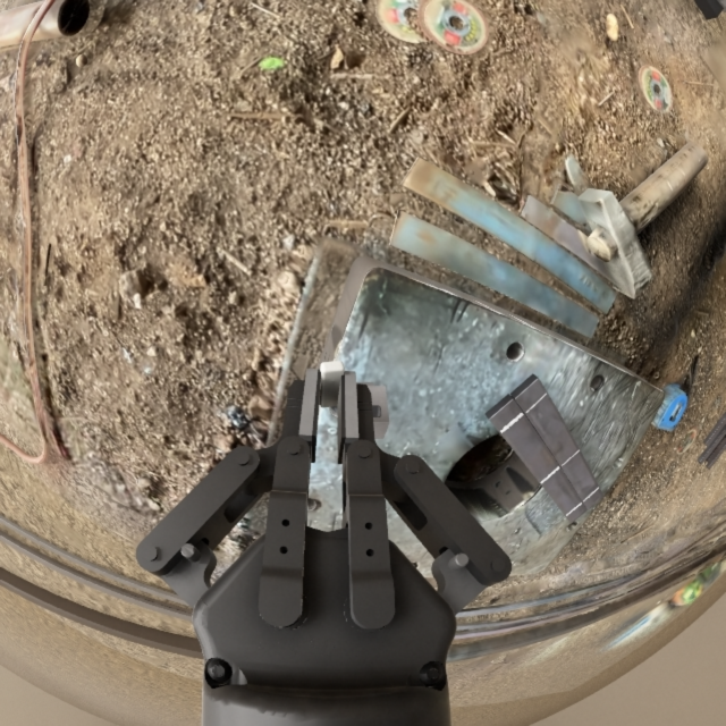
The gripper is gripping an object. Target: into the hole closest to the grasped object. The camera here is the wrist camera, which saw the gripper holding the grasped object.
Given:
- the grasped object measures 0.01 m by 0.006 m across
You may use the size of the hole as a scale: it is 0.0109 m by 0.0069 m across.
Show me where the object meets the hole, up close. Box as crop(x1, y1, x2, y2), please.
crop(230, 290, 410, 470)
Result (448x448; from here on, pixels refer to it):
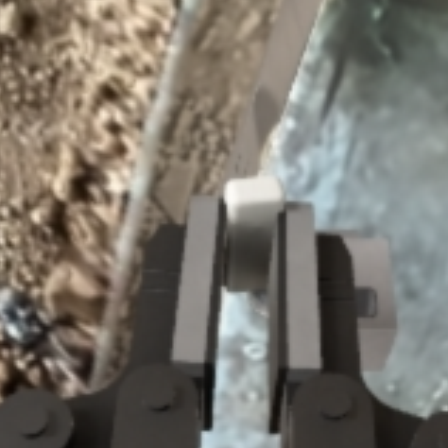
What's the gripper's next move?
Tilt the object's rear end 5° to the near side, pivoting on its leading end. Turn it 12° clockwise, as seen from its rear end. Shift the object 21.2 mm right and 6.6 mm to the far side. Then push it straight in.
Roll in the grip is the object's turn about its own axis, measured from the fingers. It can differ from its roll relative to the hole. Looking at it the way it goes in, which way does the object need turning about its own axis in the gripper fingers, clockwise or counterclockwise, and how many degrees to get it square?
14° clockwise
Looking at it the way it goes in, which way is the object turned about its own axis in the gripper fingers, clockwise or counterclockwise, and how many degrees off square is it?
14° counterclockwise
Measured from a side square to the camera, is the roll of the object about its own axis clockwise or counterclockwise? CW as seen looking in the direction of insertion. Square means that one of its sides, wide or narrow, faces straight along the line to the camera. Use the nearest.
Counterclockwise
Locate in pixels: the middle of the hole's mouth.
(349, 301)
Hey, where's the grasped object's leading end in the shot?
(247, 281)
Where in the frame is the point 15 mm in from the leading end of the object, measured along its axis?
(251, 233)
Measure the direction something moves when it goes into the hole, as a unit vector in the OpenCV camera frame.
[-0.11, 0.61, 0.78]
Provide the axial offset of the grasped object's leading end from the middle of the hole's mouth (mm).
11.9
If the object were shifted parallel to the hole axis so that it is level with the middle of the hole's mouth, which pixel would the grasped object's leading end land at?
(245, 311)
